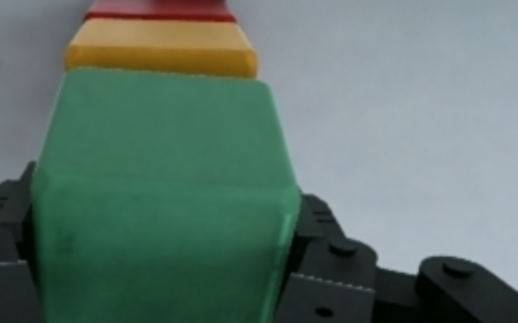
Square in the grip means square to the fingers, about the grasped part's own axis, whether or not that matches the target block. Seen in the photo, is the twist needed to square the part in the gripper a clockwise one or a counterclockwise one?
It's a counterclockwise twist.
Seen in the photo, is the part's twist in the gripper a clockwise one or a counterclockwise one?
It's a clockwise twist.
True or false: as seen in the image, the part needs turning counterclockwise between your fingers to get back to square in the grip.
True
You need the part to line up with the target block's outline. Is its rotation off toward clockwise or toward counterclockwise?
It's off toward clockwise.
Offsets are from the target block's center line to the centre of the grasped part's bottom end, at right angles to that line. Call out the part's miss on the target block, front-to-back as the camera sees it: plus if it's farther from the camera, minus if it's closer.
+2 mm
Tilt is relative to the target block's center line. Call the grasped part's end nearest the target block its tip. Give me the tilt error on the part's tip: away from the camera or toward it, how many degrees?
Toward the camera, 12°
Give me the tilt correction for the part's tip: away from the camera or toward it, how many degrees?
Away from the camera, 12°
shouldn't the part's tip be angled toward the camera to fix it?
no
